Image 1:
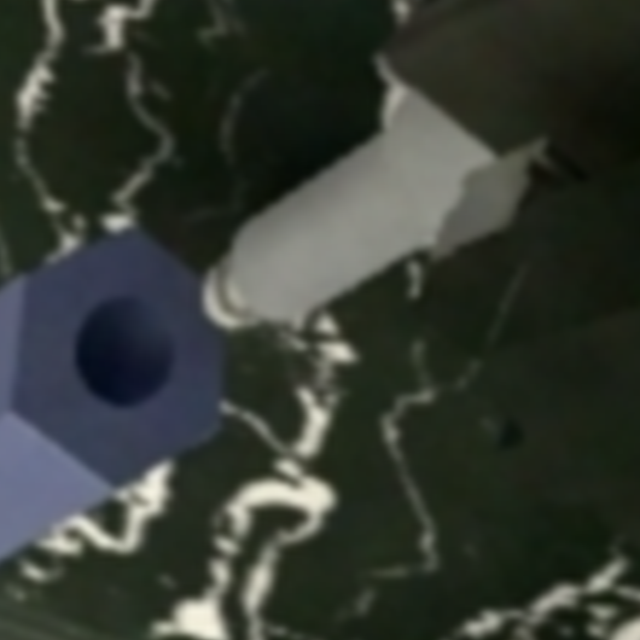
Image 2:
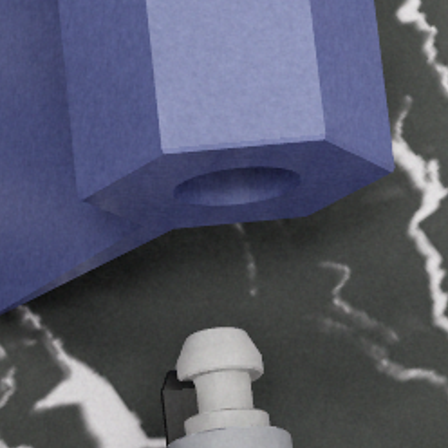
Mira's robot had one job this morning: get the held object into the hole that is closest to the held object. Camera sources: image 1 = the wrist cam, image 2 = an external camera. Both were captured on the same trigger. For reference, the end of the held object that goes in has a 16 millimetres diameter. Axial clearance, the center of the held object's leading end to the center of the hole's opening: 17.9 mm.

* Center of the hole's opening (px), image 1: (125, 350)
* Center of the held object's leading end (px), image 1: (225, 299)
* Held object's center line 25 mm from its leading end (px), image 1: (318, 241)
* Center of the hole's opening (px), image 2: (237, 186)
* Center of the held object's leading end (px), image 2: (215, 335)
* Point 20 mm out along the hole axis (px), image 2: (254, 337)
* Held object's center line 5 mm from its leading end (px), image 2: (220, 372)
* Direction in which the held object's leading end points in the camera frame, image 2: [-0.12, -0.94, 0.32]
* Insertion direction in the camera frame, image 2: [-0.12, -0.94, 0.31]
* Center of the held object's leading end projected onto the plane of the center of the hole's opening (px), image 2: (201, 201)
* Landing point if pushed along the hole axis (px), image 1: (164, 339)
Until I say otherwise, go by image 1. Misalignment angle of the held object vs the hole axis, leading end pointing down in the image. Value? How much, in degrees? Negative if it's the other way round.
0
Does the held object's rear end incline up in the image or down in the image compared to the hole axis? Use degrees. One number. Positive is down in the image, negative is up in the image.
0
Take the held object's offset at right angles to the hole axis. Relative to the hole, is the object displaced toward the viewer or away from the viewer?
Away from the viewer
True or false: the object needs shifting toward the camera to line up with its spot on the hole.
True
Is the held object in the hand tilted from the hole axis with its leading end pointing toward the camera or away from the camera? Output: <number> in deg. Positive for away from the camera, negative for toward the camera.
1
